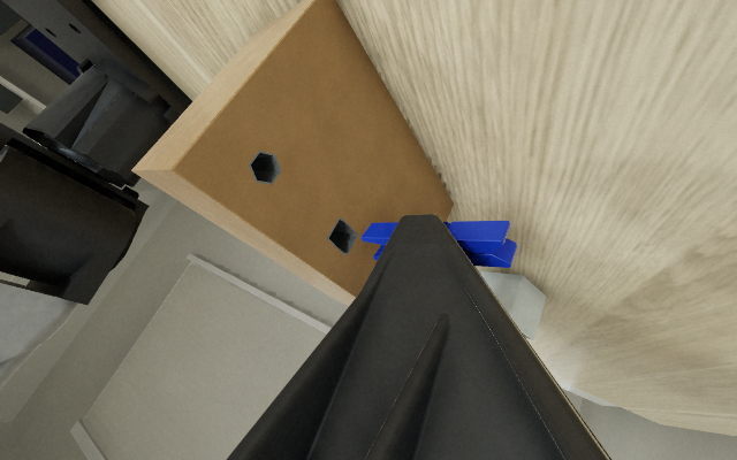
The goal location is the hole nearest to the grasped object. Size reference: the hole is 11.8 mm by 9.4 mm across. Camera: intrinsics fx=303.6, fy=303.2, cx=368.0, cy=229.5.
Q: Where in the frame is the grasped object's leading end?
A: (372,241)
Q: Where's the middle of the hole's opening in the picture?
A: (343,236)
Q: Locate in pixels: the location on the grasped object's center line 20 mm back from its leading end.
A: (423,242)
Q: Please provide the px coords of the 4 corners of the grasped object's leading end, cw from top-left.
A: (371,222), (384,245), (374,260), (359,237)
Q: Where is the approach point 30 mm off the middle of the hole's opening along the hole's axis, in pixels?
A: (405,250)
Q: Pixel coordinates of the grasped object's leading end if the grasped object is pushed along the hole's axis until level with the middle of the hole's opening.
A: (338,234)
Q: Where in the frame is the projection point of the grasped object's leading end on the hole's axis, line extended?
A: (377,244)
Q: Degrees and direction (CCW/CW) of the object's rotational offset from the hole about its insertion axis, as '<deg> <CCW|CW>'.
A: 17 CW
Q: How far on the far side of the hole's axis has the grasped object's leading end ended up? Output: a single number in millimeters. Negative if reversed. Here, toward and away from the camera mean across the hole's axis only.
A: -2.6
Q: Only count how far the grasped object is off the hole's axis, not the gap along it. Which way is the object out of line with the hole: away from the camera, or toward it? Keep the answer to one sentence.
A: It is out of line toward the camera.
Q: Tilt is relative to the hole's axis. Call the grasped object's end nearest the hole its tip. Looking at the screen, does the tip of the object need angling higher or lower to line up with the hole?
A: Higher
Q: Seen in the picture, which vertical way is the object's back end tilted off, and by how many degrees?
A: Up, 8°
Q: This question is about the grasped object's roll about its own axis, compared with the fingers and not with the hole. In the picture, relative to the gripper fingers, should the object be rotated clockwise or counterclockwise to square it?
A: It should be rotated counterclockwise.
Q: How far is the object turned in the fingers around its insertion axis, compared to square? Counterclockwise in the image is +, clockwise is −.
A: -17°
